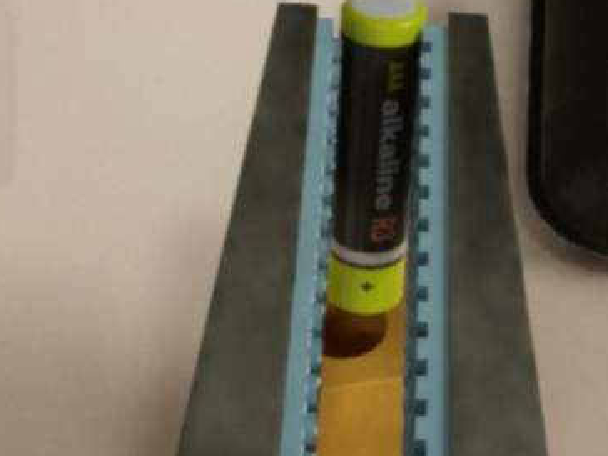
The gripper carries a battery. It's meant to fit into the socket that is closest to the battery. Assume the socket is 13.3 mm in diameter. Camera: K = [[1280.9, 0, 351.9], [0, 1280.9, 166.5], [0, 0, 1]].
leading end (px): [363, 300]
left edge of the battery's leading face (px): [327, 298]
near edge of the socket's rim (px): [337, 358]
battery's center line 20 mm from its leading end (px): [372, 176]
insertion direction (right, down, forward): [-0.05, 0.76, 0.65]
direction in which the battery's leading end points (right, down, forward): [-0.05, 0.85, 0.52]
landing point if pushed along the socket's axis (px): [361, 322]
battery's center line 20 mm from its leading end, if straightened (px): [372, 192]
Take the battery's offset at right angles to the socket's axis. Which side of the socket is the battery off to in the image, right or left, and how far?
Right, 3.0 mm
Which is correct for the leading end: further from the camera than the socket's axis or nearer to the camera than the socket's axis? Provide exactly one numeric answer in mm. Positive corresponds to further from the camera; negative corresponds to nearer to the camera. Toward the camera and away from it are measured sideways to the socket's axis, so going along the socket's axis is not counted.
0.2
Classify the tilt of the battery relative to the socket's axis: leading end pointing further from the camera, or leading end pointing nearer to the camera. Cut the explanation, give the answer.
nearer
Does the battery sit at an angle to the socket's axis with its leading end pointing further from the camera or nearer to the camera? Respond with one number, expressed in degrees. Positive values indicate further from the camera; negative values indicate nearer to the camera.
-9.6
